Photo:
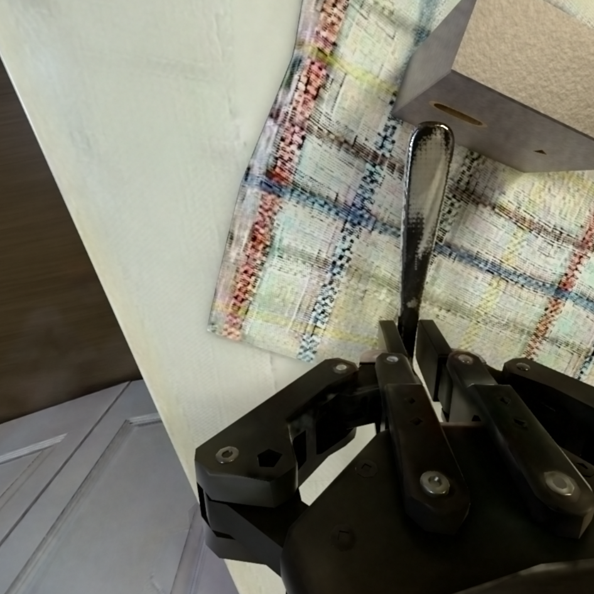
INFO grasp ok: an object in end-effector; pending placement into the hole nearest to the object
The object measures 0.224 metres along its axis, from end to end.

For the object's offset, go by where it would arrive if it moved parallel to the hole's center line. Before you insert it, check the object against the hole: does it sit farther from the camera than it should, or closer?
Farther
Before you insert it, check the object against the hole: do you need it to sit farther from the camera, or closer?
Closer
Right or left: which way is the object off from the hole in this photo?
It's off to the left.
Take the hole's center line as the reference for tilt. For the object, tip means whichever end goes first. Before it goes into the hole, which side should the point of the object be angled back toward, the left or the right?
It should be angled back toward the right.
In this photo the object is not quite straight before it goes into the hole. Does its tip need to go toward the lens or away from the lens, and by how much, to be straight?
Away from the lens, 10.0°
